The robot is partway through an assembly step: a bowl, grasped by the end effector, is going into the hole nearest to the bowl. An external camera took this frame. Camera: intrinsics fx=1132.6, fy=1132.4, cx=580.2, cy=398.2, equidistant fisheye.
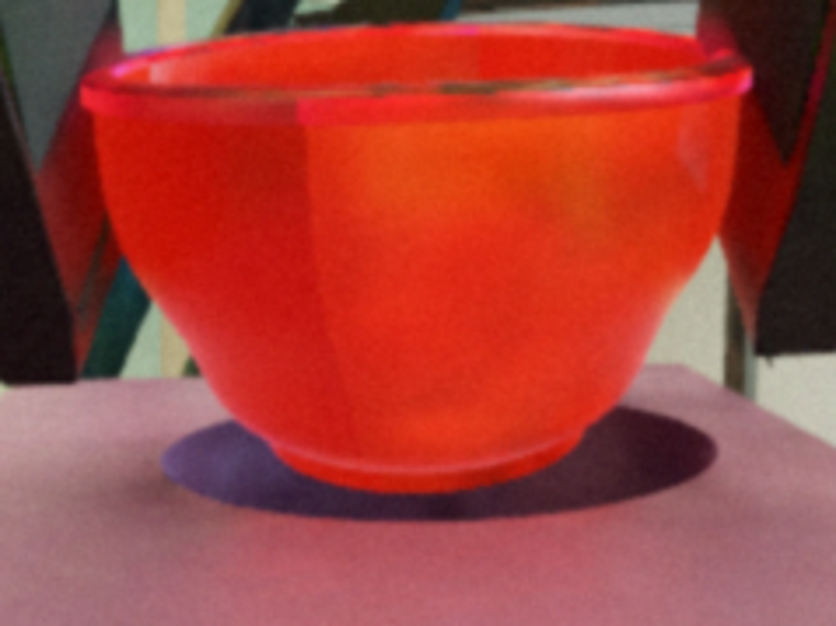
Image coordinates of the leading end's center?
(426, 418)
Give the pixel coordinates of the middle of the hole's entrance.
(439, 443)
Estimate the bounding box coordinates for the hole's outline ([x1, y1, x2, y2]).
[163, 394, 716, 522]
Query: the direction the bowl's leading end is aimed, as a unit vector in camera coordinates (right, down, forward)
[-0.02, 0.92, 0.39]
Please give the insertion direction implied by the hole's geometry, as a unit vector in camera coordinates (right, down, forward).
[0.00, 0.98, 0.18]
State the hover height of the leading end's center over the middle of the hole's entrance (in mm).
2.7
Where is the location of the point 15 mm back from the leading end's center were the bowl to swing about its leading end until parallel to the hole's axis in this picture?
(423, 224)
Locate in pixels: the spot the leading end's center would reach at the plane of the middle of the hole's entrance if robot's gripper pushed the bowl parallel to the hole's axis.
(427, 452)
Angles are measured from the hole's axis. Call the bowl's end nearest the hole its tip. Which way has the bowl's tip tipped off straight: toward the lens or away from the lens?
Away from the lens, by 13°.
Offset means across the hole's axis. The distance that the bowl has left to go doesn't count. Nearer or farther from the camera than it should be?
nearer
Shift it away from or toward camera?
Away
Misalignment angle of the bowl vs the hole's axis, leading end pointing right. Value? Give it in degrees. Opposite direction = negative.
1
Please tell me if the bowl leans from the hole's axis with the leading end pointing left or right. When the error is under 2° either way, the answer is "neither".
neither
